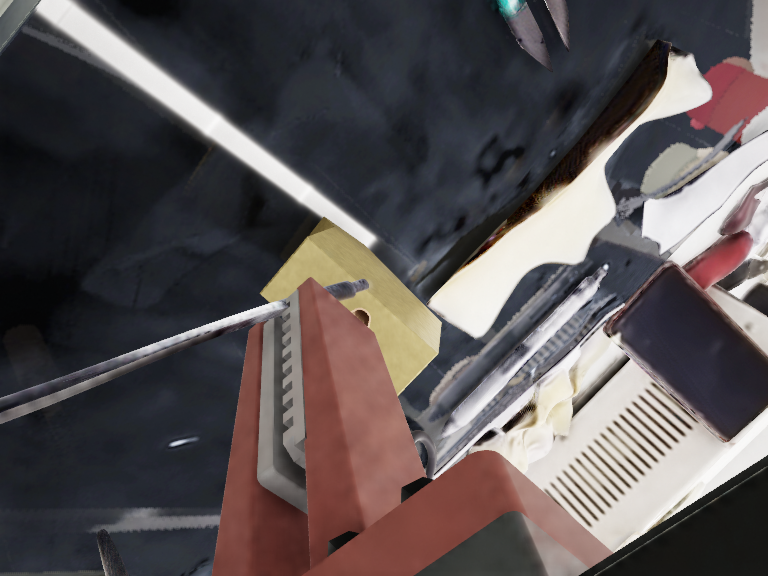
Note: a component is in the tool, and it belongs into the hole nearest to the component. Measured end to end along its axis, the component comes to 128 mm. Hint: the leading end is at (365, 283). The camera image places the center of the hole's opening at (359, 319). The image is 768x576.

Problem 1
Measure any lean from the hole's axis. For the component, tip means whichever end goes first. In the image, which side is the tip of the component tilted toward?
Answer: Right

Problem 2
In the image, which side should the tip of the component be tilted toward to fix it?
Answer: Left

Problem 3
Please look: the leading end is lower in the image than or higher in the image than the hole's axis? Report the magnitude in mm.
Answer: higher, 10.6 mm

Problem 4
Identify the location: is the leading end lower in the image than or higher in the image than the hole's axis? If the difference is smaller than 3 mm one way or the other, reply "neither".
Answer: higher

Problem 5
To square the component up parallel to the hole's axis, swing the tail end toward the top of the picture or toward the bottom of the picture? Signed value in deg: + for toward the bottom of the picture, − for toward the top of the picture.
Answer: 1
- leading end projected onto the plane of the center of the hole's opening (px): (368, 280)
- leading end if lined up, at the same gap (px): (356, 324)
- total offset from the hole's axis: 10.8 mm
